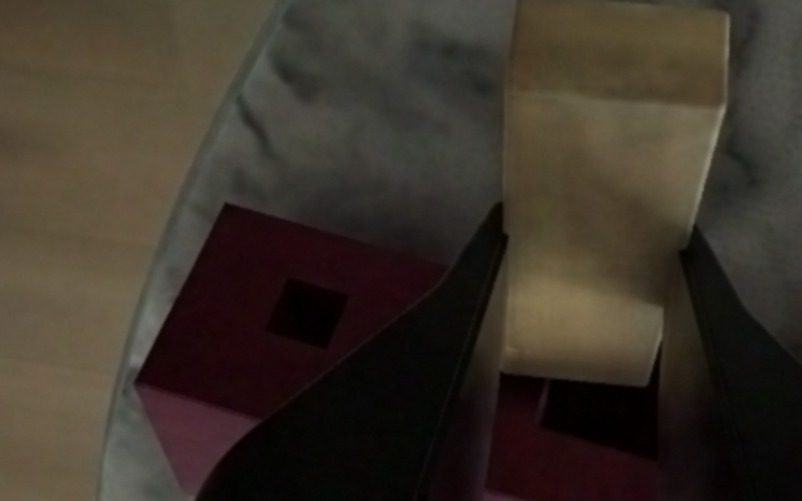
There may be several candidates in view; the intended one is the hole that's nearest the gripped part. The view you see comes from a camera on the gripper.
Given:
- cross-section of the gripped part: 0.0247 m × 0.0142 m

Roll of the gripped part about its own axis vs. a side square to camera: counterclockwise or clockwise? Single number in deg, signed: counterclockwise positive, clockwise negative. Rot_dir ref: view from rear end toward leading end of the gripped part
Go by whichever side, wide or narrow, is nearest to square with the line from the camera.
3
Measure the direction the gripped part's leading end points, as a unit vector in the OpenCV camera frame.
[0.01, 0.43, 0.90]
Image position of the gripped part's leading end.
(577, 344)
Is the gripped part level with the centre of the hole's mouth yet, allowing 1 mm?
No
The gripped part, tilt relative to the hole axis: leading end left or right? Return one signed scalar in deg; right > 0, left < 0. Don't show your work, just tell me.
2
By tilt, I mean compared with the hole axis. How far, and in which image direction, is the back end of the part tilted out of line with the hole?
2° to the left
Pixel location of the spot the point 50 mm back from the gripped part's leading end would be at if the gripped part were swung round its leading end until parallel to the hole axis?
(621, 161)
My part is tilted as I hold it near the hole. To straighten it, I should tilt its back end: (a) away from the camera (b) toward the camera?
a
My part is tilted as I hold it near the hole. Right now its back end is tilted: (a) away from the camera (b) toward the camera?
b
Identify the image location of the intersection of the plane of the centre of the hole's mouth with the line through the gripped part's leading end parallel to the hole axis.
(573, 358)
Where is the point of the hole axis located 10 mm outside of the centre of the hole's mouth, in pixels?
(629, 378)
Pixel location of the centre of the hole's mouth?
(620, 405)
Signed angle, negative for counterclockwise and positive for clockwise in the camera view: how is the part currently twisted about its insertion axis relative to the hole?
-11°
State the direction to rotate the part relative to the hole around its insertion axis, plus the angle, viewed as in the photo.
clockwise, 11°
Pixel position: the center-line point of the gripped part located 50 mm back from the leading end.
(600, 175)
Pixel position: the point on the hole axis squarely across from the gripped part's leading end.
(625, 392)
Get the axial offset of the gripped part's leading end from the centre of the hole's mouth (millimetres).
5 mm
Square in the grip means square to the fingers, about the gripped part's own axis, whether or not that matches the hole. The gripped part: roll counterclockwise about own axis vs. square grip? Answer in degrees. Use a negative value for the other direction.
-1
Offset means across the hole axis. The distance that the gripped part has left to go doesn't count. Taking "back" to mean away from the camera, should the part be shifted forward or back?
forward
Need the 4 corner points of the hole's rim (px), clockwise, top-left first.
(557, 343), (707, 387), (686, 470), (532, 423)
